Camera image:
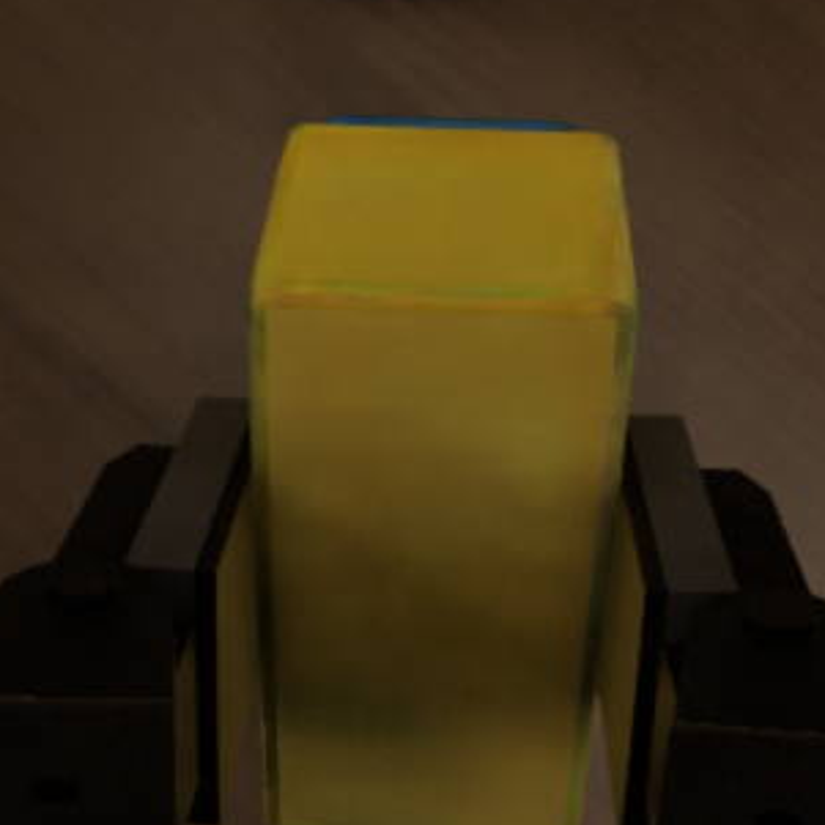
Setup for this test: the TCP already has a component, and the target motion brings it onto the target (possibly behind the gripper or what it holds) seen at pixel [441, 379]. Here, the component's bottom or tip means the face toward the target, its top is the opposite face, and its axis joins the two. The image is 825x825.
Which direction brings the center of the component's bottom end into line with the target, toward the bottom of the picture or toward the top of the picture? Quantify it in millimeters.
4 mm up
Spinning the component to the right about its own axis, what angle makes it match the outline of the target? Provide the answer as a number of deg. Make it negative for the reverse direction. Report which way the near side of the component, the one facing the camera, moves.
-1
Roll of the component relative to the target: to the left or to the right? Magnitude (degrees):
1 degree right
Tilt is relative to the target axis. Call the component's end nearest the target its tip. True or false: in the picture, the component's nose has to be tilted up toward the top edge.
False
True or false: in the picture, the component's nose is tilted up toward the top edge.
True
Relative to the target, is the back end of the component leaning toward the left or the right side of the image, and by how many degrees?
Toward the left side, 2 degrees
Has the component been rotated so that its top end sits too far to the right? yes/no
no
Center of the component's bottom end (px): (441, 412)
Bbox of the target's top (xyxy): [298, 112, 578, 649]
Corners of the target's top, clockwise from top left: (318, 112), (578, 119), (568, 649), (298, 641)
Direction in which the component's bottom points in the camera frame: [0.04, -0.36, 0.93]
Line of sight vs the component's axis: 35 degrees
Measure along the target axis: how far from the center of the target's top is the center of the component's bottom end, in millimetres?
Unclear when looking along the axis: probably 17 to 37 mm. A side view would settle it.
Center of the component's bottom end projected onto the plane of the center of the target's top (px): (440, 419)
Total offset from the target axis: 4 mm
